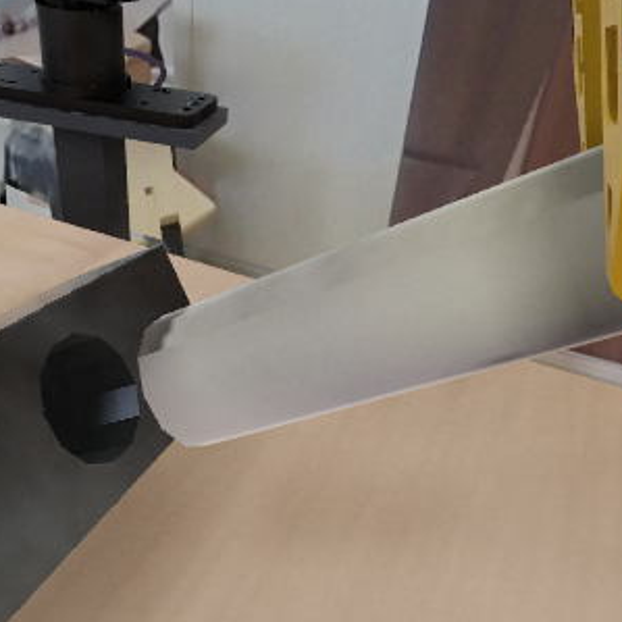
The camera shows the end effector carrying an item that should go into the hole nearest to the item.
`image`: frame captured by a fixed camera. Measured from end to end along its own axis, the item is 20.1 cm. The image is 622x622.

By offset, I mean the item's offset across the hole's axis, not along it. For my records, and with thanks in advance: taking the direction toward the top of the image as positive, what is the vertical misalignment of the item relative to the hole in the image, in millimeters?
-1.6 mm

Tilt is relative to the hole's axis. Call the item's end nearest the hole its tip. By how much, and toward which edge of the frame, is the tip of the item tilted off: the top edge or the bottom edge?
2.4° toward the bottom edge

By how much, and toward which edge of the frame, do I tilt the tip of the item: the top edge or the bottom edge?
2.4° toward the top edge
